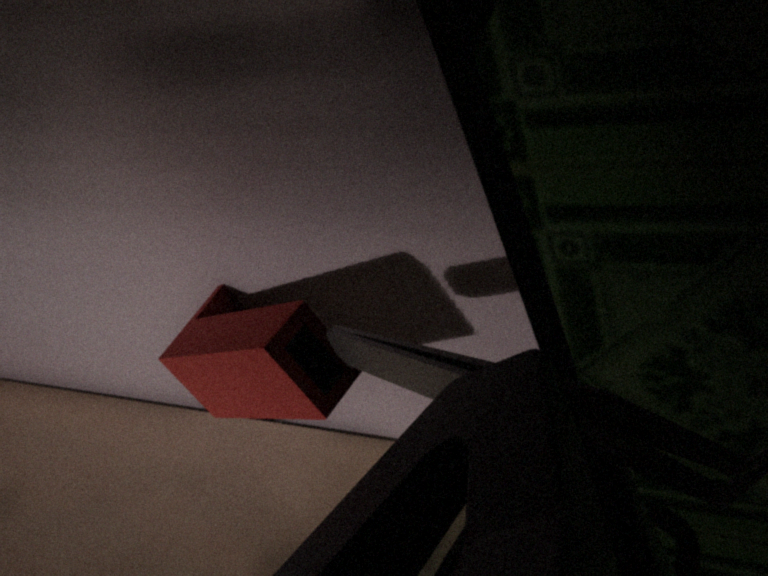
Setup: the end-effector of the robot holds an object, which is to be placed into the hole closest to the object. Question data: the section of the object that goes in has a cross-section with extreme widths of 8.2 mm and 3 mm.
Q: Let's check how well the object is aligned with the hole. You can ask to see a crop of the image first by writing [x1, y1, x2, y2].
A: [220, 270, 470, 520]
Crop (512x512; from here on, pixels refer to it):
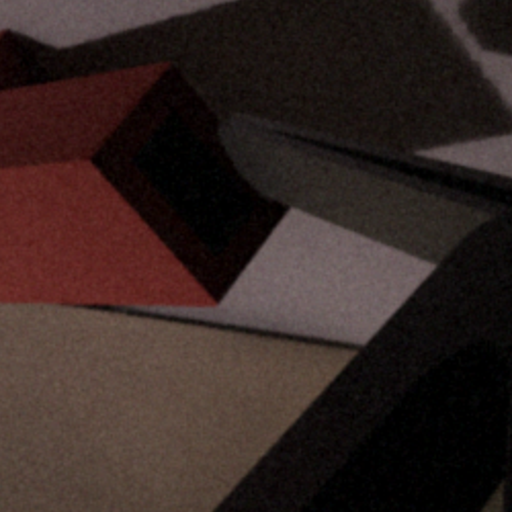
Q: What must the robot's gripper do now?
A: Swing the object's back end 10° toward the top of the picture and 13° away from the viewer, pivoting on its leading end. Turn it 9° anticlockwise, as seen from its back end. Move the object 2.9 mm toward the bottom of the picture and 2.9 mm toward the viewer. Then slide it straight in.
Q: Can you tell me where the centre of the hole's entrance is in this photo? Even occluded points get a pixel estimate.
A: [195, 184]
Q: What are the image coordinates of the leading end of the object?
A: [238, 149]
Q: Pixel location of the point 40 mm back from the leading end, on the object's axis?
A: [448, 220]
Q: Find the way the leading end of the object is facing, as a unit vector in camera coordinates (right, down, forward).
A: [-0.44, -0.07, 0.90]
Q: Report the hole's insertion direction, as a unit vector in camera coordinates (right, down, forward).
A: [-0.62, 0.11, 0.77]
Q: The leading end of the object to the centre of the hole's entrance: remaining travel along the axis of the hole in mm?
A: 3.3 mm
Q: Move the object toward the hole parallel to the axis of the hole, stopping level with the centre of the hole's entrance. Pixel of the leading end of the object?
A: [218, 151]
